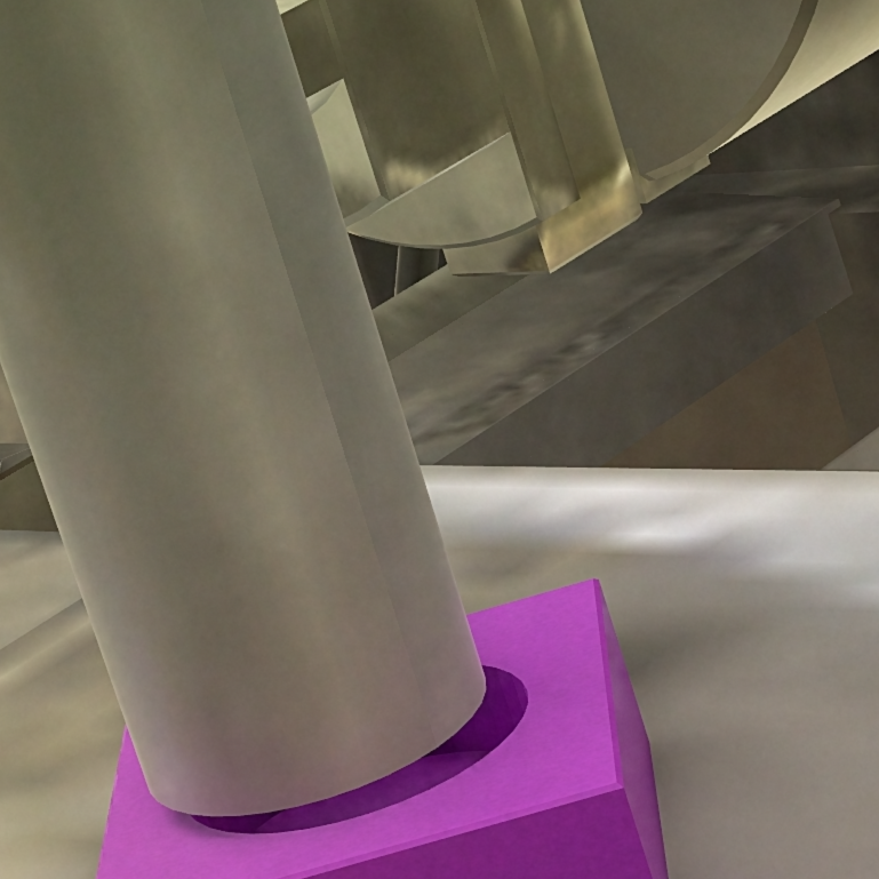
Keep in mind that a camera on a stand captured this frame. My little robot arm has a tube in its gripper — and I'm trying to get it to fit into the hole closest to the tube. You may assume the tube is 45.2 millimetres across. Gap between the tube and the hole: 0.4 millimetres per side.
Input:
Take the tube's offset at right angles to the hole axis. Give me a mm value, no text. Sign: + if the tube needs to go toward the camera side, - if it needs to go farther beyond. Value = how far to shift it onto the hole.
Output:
1.3
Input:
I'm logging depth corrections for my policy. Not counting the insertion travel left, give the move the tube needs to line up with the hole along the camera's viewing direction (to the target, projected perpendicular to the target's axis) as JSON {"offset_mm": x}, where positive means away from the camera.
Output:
{"offset_mm": -1.3}
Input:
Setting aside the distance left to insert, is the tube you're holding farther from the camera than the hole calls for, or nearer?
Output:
Farther
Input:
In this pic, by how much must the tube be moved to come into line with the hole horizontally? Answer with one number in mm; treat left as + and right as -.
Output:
-4.1 mm
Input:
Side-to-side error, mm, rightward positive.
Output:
-4.1 mm
